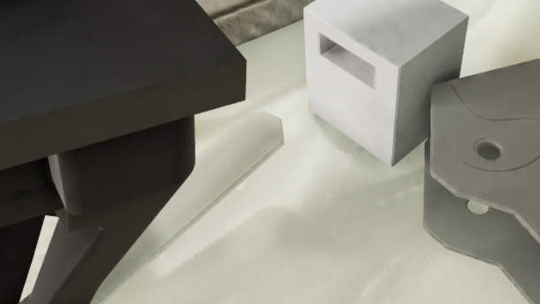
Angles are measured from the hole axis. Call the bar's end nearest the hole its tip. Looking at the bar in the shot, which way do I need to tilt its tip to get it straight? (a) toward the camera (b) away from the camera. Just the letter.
b
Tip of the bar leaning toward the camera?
Yes
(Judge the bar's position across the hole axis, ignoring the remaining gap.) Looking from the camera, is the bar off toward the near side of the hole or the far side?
Far side
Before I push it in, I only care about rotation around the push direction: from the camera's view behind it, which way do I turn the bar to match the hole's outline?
Clockwise
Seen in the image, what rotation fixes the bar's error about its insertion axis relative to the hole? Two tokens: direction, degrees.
clockwise 4
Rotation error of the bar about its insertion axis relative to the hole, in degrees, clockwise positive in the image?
-4
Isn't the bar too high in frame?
No
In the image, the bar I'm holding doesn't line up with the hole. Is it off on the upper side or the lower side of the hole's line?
lower
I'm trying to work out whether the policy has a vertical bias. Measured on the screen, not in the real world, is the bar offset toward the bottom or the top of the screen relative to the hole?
Bottom
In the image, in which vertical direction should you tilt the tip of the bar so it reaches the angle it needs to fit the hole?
Down
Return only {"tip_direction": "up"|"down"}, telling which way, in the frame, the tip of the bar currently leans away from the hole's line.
{"tip_direction": "up"}
